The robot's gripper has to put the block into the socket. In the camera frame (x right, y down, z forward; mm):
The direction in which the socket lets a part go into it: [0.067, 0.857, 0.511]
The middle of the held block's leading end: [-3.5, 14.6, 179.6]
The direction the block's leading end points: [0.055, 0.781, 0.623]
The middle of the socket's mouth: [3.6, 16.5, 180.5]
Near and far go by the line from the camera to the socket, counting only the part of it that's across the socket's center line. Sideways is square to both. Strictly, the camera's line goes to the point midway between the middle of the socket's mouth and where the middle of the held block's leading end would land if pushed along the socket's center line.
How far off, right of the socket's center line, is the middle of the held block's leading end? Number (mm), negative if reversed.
-7
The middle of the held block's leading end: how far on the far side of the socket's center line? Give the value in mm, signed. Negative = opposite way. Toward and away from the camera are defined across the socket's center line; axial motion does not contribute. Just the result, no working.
0
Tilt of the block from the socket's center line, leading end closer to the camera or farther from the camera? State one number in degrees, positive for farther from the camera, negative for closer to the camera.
8
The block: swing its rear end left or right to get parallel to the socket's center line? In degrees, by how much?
0 deg
